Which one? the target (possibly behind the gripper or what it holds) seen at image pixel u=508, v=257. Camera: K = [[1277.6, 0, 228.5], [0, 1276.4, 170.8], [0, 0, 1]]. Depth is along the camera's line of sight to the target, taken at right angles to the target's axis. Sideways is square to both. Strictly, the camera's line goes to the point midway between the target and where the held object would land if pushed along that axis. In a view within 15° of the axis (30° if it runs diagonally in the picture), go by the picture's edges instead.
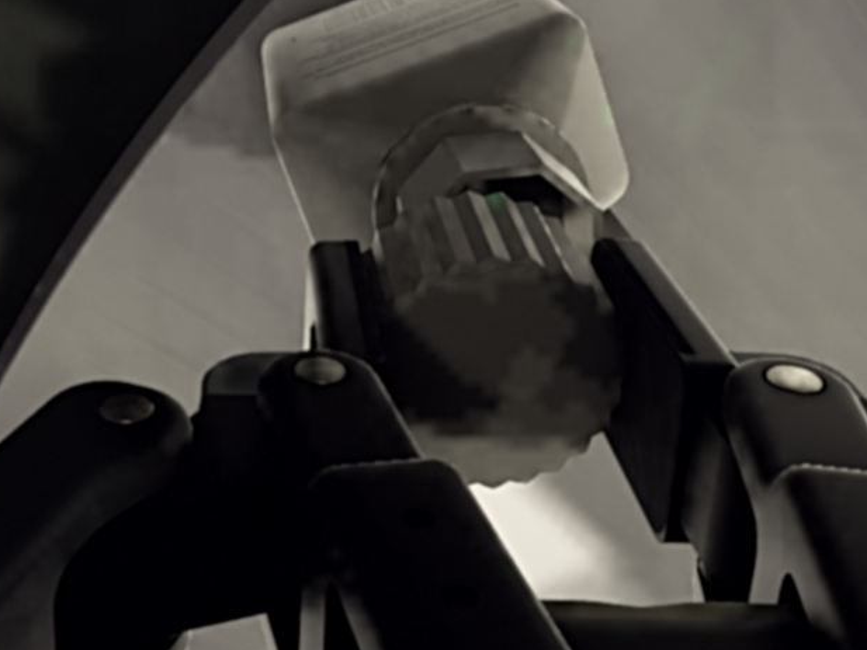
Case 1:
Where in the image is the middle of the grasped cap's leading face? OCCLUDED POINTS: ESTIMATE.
(467, 304)

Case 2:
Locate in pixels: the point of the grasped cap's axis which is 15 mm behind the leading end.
(488, 363)

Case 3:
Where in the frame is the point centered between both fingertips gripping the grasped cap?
(468, 303)

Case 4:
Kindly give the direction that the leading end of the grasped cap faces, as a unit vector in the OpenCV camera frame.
[0.00, -0.38, 0.92]

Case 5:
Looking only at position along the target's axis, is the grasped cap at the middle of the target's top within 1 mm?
no

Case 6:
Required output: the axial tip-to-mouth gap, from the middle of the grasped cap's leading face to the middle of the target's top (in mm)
5.4 mm

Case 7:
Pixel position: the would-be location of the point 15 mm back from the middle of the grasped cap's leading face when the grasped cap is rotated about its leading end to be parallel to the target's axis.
(489, 355)

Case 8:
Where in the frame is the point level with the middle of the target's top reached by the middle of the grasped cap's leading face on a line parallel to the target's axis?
(460, 288)

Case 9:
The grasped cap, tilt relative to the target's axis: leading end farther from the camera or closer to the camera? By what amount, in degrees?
closer, 4 degrees

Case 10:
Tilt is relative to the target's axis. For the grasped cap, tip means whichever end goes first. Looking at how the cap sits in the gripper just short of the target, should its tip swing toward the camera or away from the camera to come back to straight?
Its tip should swing 4° away from the camera.

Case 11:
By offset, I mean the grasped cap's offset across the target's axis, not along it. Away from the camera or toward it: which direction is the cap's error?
Away from the camera.

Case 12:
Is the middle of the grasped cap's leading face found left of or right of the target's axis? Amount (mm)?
left, 7.6 mm

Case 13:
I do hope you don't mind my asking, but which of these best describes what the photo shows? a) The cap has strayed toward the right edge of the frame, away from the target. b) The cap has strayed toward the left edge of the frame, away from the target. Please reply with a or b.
b
